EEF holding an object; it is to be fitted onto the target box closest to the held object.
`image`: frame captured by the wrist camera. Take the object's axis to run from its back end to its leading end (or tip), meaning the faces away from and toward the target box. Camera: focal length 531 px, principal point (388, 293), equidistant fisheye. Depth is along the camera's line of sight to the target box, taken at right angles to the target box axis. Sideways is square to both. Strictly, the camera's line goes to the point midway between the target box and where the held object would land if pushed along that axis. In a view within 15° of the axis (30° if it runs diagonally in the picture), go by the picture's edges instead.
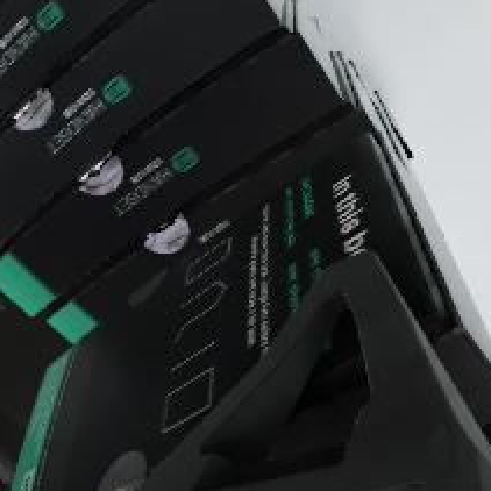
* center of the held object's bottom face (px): (204, 290)
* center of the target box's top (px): (195, 250)
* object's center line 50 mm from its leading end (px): (193, 376)
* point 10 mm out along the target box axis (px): (193, 263)
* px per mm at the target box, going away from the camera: 1.8
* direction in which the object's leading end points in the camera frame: [-0.18, -0.63, 0.76]
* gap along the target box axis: 25.5 mm
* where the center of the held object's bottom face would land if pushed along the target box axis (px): (210, 256)
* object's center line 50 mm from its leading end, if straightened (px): (192, 376)

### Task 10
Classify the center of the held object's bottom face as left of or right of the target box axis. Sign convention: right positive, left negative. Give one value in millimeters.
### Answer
7.3

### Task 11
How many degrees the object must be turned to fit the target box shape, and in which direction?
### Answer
3° clockwise

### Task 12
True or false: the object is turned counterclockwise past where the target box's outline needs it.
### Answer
True

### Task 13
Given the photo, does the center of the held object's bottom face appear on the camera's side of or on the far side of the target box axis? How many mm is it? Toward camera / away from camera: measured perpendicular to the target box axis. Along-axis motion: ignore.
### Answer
far side, 1.7 mm
